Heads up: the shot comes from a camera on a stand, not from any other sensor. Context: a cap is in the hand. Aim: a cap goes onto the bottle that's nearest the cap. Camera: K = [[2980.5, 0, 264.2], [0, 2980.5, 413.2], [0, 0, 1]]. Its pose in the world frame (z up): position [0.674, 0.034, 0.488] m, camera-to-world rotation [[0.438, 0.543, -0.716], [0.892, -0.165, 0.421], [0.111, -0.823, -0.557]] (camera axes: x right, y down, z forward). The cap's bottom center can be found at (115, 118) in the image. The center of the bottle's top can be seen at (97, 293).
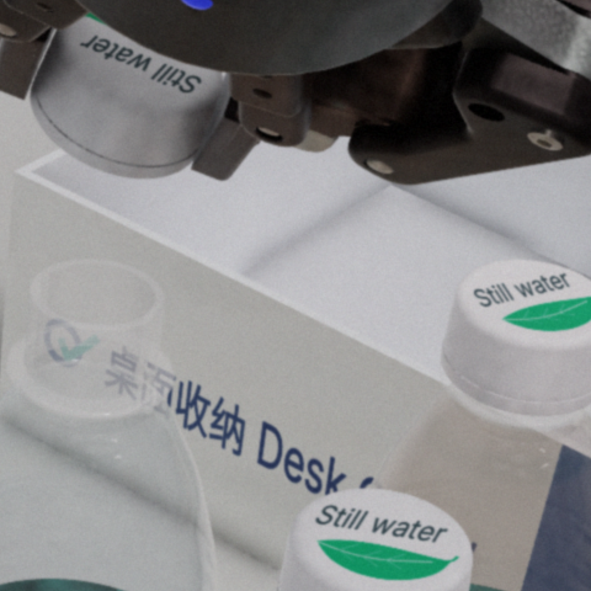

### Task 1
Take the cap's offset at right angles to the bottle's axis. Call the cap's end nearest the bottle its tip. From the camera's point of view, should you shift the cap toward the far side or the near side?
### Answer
The near side
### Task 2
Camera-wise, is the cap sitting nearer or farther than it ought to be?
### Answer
farther
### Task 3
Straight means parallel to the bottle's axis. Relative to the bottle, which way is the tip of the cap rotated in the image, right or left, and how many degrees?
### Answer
Left, 13 degrees
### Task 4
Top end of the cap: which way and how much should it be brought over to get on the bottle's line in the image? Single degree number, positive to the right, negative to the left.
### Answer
-13°
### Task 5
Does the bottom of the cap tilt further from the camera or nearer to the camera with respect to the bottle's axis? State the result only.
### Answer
further
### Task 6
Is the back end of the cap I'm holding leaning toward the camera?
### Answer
Yes.
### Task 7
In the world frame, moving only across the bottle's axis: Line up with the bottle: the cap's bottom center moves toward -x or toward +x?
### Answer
+x
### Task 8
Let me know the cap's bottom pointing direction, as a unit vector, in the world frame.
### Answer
[-0.25, -0.14, -0.96]
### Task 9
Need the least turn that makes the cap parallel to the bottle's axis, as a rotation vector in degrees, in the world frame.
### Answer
[8, -14, 0]
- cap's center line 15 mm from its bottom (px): (140, 56)
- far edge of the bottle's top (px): (100, 257)
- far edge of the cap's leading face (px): (123, 65)
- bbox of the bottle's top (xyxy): [30, 257, 164, 329]
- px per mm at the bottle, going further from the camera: 2.8
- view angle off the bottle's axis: 58°
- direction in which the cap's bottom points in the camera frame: [-0.34, 0.68, 0.65]
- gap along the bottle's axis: 0.0350 m
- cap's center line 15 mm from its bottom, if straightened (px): (122, 45)
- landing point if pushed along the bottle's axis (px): (99, 281)
